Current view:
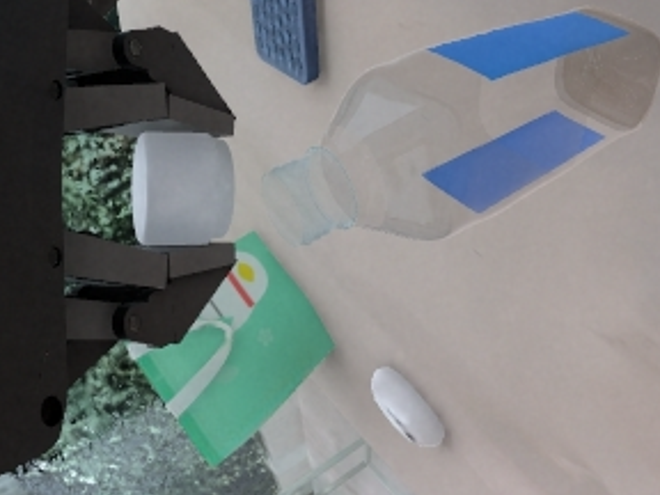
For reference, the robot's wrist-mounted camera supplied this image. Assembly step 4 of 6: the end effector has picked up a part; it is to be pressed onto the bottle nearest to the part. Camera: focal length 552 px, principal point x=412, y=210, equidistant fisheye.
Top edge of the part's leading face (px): x=218, y=140
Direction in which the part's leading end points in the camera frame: [0.80, -0.01, 0.60]
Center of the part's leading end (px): x=219, y=188
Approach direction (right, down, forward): [0.74, -0.39, 0.55]
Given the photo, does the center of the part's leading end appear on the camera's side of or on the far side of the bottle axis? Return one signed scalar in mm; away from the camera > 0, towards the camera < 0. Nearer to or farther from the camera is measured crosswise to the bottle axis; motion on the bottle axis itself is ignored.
-2.9
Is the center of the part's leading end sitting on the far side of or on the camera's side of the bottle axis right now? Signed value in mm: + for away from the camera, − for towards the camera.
-2.9
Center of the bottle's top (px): x=286, y=207
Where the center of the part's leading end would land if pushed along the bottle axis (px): x=272, y=165
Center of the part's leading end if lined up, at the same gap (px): x=236, y=231
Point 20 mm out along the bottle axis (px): x=231, y=234
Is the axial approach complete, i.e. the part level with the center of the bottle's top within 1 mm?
No
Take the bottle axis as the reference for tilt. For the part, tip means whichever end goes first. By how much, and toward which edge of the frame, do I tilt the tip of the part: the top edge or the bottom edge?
22.2° toward the top edge
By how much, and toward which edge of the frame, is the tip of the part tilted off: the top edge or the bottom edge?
22.2° toward the bottom edge
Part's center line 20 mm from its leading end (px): x=153, y=188
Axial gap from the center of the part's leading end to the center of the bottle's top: 18.3 mm
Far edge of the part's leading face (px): x=207, y=195
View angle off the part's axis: 73.2°
